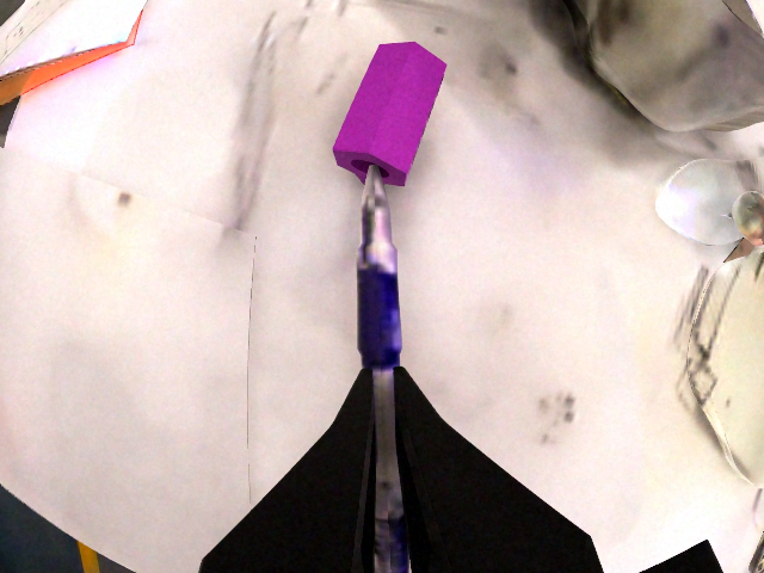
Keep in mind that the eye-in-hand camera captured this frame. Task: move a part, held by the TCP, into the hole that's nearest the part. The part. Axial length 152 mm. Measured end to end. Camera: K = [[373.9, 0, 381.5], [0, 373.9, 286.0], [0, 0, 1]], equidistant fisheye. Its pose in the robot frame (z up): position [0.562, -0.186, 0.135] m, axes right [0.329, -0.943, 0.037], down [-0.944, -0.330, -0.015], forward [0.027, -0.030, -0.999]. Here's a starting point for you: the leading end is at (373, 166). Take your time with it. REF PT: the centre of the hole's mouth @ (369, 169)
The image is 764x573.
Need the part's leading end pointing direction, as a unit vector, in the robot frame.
[0.93, 0.37, -0.02]
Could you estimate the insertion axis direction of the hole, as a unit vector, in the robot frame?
[1.00, 0.00, 0.00]
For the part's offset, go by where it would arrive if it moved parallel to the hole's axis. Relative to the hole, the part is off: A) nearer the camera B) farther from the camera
A
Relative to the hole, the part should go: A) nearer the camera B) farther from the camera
B
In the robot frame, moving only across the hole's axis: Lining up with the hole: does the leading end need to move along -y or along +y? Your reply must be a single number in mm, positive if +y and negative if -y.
1.5
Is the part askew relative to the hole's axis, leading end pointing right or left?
left
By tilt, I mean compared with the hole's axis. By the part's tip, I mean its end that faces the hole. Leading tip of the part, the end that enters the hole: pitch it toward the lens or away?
Toward the lens
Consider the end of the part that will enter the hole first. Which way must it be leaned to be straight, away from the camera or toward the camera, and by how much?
Toward the camera, 3.7°
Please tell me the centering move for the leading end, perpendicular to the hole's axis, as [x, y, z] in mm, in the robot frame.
[0.0, 1.5, -6.5]
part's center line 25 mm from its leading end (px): (376, 246)
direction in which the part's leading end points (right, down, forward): [-0.04, -1.00, 0.03]
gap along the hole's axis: 0.8 mm
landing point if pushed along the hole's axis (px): (374, 163)
